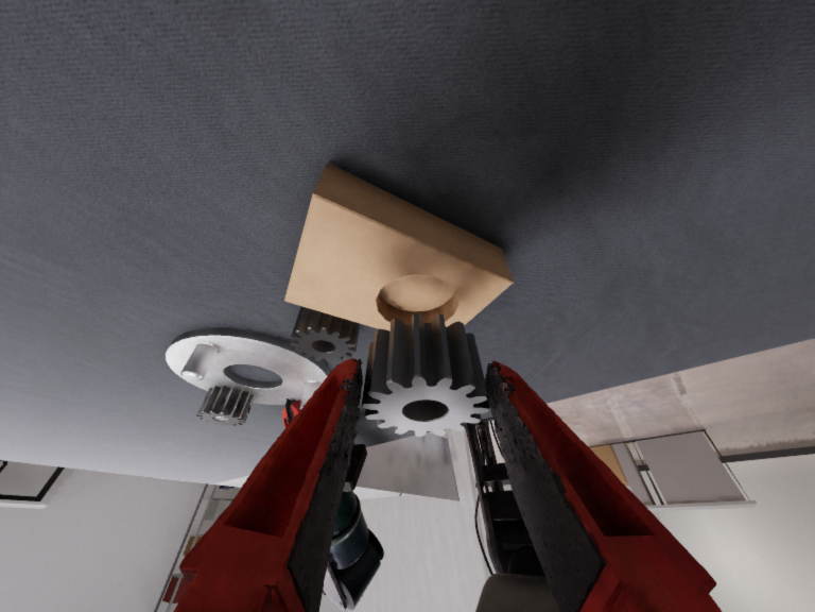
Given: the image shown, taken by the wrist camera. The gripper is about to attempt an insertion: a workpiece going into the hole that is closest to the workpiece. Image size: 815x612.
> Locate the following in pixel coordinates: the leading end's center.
(422, 349)
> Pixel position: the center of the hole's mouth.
(417, 304)
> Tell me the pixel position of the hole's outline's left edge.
(376, 306)
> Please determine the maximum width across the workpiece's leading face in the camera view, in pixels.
106 px
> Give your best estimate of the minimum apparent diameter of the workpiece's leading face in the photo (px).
66 px
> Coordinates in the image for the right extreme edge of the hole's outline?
(459, 303)
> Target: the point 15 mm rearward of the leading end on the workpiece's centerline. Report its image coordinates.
(424, 383)
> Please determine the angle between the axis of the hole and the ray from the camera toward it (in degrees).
49 degrees
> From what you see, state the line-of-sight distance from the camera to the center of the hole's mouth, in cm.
14.5 cm
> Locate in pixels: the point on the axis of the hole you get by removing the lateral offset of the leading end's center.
(418, 367)
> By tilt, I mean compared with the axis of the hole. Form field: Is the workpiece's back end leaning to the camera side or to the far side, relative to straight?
The back end leans 6° to the camera side.
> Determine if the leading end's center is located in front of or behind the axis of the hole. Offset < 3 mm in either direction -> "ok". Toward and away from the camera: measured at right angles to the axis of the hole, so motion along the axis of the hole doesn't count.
In front
